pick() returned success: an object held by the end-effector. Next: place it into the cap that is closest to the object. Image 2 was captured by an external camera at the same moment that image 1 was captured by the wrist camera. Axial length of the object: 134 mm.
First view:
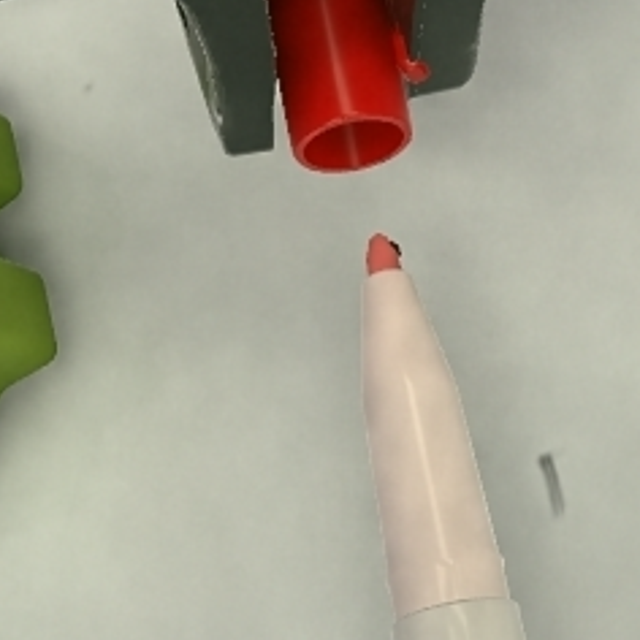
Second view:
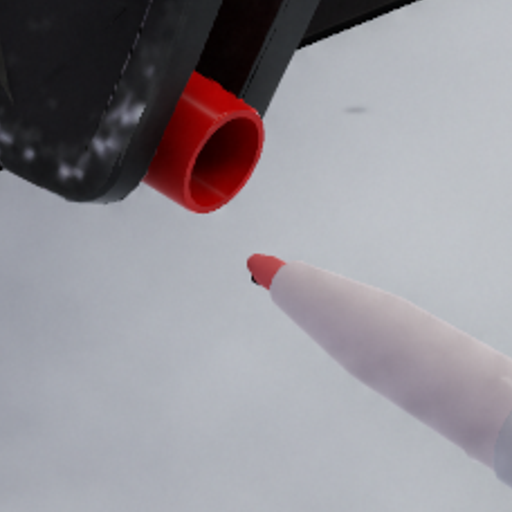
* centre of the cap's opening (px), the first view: [353, 145]
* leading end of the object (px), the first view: [378, 235]
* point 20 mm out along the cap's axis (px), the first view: [400, 366]
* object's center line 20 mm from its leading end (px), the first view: [422, 455]
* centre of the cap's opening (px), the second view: [224, 161]
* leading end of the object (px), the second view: [250, 260]
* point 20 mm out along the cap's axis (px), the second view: [392, 268]
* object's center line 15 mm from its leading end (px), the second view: [376, 337]
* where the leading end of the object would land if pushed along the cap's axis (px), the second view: [202, 229]
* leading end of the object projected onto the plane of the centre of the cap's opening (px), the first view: [366, 176]
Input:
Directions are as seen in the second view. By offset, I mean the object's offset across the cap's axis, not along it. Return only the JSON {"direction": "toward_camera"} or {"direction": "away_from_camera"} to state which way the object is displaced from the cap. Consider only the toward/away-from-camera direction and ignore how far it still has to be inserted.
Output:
{"direction": "away_from_camera"}
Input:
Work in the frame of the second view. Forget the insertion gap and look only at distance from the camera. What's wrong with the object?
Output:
Too far from the camera.
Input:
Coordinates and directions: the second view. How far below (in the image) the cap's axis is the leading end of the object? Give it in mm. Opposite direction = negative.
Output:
+6.0
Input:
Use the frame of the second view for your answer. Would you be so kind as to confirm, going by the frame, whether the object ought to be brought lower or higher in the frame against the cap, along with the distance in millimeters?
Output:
Higher, 6.0 mm
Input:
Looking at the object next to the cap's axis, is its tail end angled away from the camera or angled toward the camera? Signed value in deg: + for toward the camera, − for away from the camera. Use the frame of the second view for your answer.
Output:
+1
